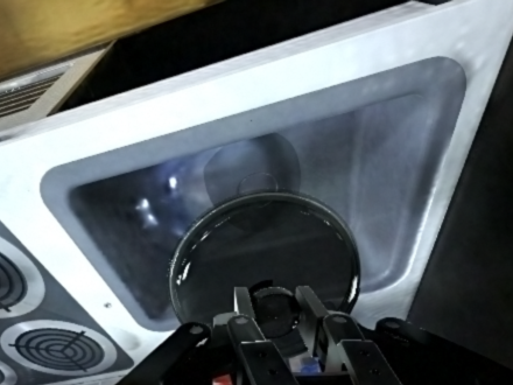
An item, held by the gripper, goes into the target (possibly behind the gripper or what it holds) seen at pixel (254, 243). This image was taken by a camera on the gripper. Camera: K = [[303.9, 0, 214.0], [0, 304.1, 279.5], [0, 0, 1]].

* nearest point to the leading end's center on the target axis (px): (265, 293)

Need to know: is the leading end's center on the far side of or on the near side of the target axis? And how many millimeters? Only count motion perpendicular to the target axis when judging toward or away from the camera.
near side, 10 mm

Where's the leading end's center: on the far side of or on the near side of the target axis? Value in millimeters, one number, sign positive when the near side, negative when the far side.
10
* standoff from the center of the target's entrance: 51 mm

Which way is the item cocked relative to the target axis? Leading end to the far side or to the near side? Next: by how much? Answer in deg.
far side, 18°
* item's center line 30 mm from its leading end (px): (271, 311)

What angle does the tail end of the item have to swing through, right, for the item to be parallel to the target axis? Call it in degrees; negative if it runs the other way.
-3

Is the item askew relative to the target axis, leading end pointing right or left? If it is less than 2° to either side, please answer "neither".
left
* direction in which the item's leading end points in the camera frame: [-0.03, -0.49, 0.87]
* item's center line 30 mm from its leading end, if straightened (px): (271, 323)
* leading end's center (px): (262, 284)
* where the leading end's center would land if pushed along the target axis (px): (251, 233)
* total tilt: 18°
